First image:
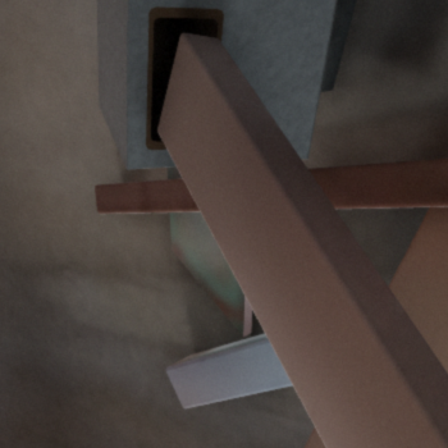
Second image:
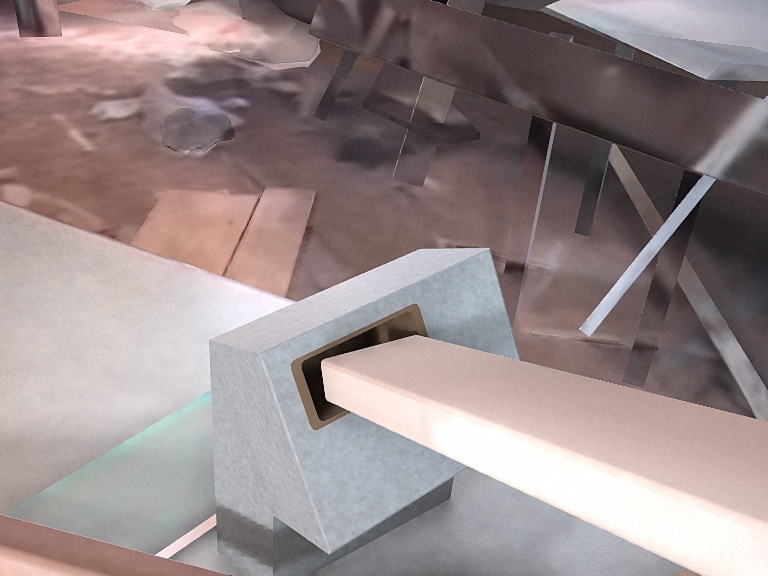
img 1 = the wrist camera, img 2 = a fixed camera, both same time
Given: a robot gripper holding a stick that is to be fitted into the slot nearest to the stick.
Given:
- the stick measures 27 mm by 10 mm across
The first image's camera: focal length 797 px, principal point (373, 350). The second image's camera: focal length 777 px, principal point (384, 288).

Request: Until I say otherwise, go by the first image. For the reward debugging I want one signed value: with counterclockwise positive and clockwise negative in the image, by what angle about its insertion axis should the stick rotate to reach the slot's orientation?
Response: 10.0°

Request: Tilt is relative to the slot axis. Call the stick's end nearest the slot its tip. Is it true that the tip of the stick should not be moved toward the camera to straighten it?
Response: Yes
